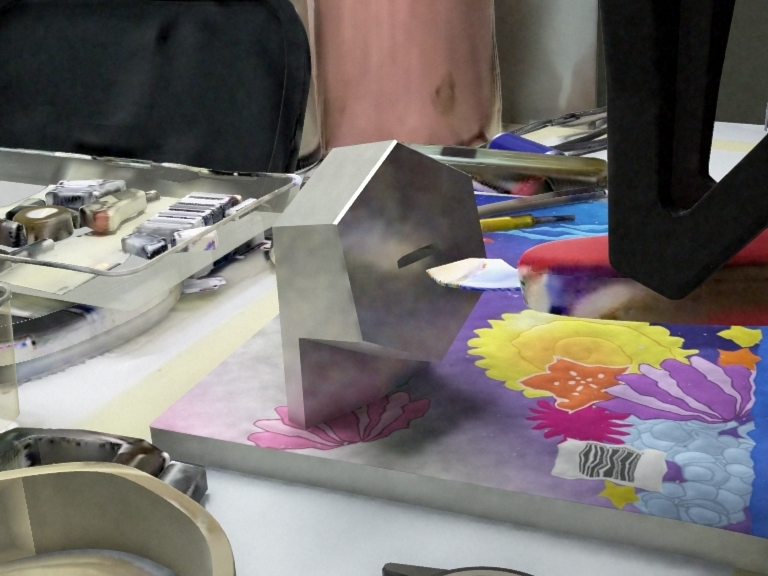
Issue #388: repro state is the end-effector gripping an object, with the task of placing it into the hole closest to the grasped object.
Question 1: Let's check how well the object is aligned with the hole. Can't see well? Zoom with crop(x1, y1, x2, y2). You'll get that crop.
crop(360, 120, 620, 380)
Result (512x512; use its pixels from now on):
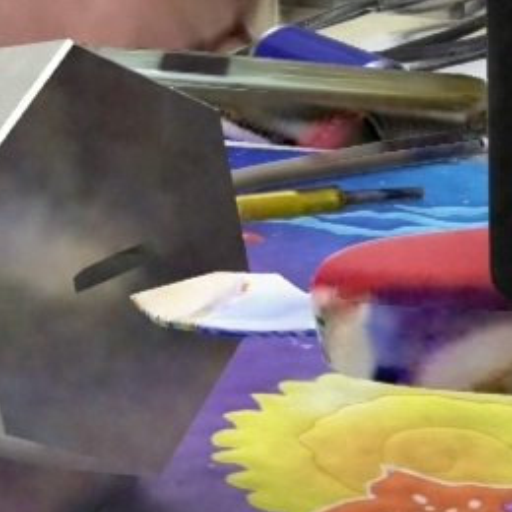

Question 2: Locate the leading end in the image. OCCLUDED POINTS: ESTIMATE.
(131, 298)

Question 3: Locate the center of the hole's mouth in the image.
(118, 264)

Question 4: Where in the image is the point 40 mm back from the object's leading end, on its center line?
(428, 297)

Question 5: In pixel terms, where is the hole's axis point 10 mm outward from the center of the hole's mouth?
(181, 263)

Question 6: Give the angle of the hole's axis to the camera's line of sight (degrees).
46°

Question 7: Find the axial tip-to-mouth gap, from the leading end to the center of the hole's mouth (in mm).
1.2 mm

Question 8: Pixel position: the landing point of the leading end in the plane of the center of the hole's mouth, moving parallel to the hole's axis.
(124, 298)

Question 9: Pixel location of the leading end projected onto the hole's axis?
(125, 263)

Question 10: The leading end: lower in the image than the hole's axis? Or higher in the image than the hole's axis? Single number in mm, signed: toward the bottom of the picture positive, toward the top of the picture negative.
4.1

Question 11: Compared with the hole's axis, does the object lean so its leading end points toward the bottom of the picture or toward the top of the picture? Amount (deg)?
0°

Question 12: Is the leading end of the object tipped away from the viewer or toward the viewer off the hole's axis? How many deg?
Toward, 4°

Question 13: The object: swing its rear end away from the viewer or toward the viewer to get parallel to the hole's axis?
Toward
